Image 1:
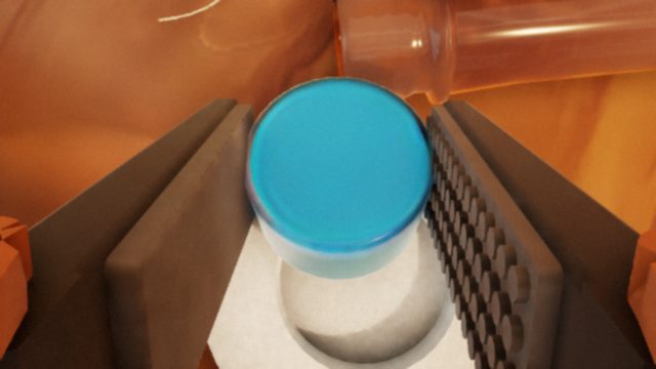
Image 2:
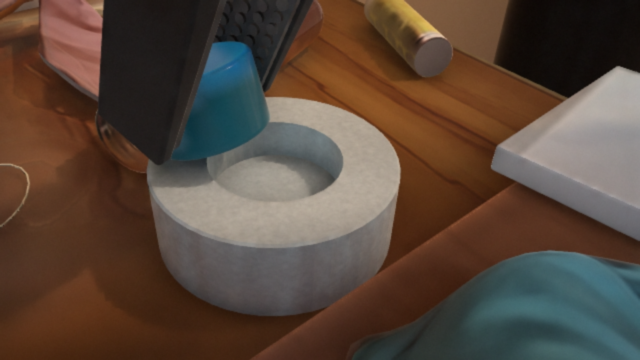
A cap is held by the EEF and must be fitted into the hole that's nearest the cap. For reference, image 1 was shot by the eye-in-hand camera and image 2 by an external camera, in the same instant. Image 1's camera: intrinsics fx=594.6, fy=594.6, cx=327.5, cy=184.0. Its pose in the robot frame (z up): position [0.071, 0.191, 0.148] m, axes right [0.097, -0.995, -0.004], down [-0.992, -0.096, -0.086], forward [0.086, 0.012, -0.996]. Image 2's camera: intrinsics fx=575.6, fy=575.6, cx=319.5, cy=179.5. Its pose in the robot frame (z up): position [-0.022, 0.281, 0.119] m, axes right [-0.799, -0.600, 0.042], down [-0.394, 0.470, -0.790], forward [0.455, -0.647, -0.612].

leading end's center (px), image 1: (339, 200)
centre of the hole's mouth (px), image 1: (367, 282)
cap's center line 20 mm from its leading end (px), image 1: (338, 157)
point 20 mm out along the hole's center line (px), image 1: (374, 291)
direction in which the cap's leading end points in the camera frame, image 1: [0.02, 0.38, 0.92]
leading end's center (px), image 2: (214, 132)
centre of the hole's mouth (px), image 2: (275, 158)
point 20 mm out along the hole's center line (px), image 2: (275, 95)
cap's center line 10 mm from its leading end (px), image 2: (202, 99)
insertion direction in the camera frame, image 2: [-0.04, 0.79, 0.61]
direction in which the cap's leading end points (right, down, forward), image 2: [0.23, 0.85, 0.48]
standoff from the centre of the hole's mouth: 5.6 mm
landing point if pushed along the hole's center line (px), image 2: (215, 148)
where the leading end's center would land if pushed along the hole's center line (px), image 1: (338, 202)
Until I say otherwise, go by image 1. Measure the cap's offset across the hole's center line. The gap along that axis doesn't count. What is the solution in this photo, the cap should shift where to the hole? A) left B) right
B
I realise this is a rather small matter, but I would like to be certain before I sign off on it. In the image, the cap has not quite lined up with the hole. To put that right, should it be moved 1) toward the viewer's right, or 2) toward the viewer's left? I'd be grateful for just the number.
1
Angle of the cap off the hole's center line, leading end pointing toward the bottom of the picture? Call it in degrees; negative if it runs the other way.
17
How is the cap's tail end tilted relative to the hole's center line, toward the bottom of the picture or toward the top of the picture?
up
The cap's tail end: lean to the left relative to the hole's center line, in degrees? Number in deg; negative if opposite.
1
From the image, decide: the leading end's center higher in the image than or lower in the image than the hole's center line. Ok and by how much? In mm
higher, 16.5 mm
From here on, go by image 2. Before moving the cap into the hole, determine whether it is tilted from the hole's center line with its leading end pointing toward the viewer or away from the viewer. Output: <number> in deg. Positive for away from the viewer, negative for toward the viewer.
-10
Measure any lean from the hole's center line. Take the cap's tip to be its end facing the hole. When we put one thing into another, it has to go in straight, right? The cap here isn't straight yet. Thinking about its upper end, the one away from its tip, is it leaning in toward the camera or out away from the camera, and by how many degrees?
Out away from the camera, 10 degrees.
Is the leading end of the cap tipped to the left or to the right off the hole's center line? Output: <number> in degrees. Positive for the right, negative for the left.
14
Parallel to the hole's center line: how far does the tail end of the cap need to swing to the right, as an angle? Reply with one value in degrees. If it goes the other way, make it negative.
14
